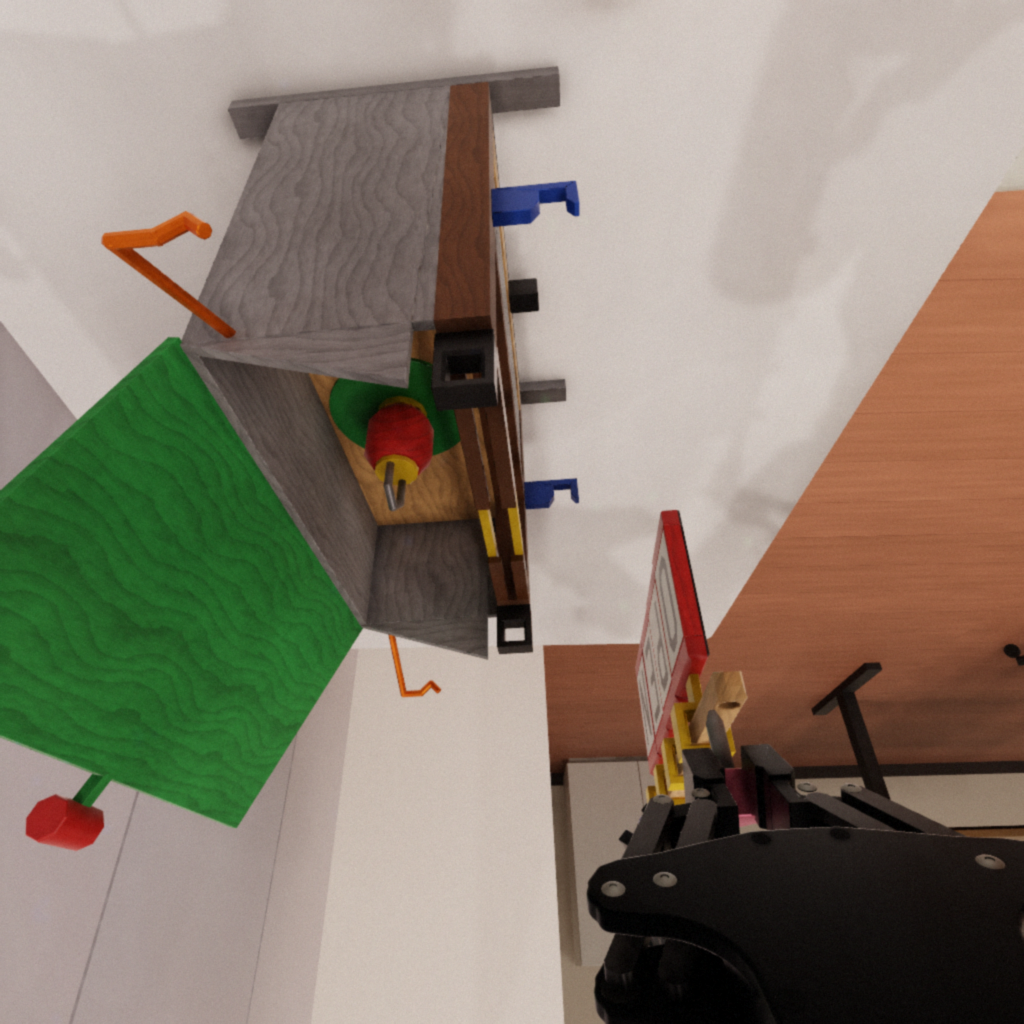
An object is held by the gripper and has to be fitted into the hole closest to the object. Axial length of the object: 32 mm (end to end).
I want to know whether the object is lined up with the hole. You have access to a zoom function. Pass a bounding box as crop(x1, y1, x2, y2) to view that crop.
crop(650, 680, 790, 820)
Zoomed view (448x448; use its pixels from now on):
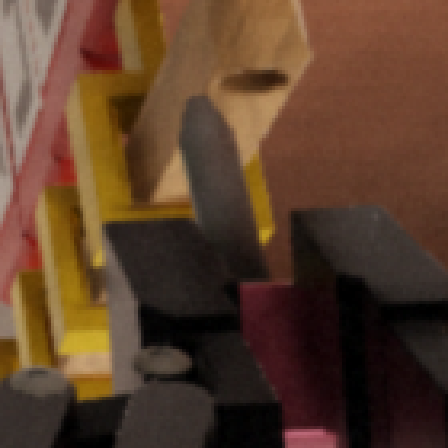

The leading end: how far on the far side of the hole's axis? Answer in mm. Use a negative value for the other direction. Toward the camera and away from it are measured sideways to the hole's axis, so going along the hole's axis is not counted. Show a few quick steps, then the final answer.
Leading end at [196, 98], hole at [253, 81]
Gap along the axis ≈ 2.3 mm
Pushed straight in, it lands at [192, 74]
Its miss has a component of 14.8 px to the near side
Scale that way ≈ 3.2 px/mm
Offset = 14.8 / 3.2 = 4.6 mm
Answer: -4.6

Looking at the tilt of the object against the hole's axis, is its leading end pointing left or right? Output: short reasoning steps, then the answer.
Leading end at [196, 98]
20 mm back along its center line: [247, 312]
If it were straight, that would be at [241, 316]
The difference has a component of 6.6 px right
At about 11.36 px/mm, that's 6.6 / 11.36 = 0.6 mm
Its tail end leans asin(0.6 / 20) = 2° that way, so its leading end points left
Answer: Left
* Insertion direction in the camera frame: [-0.02, -0.82, 0.58]
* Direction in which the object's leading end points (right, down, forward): [-0.04, -0.78, 0.62]
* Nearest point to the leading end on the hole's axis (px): [258, 105]
